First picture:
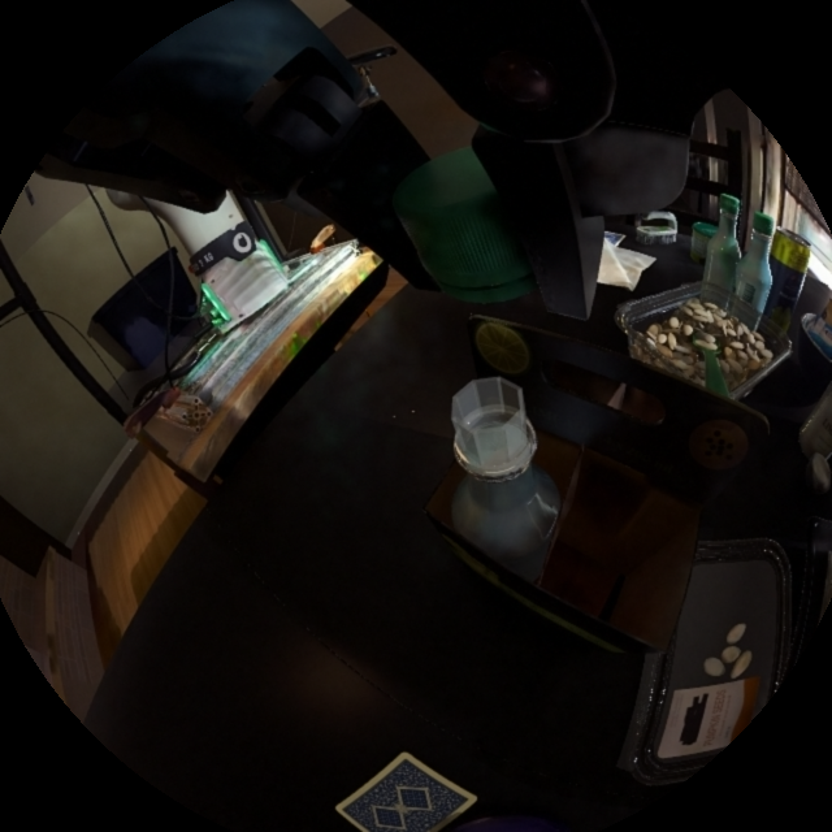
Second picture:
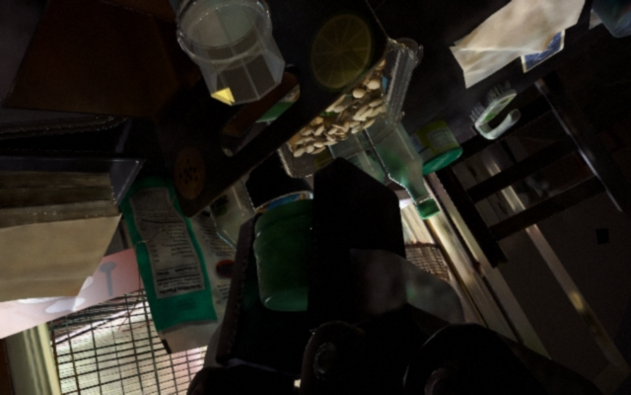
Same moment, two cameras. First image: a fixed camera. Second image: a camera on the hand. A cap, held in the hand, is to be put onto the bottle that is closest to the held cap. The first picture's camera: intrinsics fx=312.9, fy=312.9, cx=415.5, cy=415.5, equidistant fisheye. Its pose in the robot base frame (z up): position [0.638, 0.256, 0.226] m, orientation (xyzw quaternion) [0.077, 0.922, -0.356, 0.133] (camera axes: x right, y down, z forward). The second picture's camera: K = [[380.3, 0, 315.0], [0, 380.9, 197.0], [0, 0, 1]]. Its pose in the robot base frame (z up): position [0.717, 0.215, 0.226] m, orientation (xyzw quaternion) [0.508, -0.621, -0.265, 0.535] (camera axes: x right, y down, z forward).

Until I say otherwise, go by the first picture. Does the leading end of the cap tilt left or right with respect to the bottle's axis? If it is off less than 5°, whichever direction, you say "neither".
Right
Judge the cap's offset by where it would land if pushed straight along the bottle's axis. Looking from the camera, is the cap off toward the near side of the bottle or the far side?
Far side
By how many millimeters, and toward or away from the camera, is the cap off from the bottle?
1 mm away from the camera.
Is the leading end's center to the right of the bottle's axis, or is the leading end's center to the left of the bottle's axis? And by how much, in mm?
Right, 8 mm
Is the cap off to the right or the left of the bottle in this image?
The right
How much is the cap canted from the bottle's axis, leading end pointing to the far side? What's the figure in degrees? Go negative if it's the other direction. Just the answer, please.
16
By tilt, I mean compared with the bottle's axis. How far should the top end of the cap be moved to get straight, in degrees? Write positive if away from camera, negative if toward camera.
+16°
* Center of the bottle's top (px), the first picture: (487, 403)
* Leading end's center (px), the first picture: (495, 256)
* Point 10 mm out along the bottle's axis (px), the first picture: (481, 375)
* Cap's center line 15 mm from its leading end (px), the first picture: (471, 190)
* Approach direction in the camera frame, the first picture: [0.30, 0.64, 0.71]
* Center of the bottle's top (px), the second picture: (248, 79)
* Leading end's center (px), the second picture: (305, 222)
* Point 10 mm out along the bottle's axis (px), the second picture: (262, 110)
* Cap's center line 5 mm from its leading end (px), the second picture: (307, 240)
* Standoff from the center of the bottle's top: 39 mm
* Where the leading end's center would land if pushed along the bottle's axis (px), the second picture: (251, 97)
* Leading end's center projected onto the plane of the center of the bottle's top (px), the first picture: (516, 395)
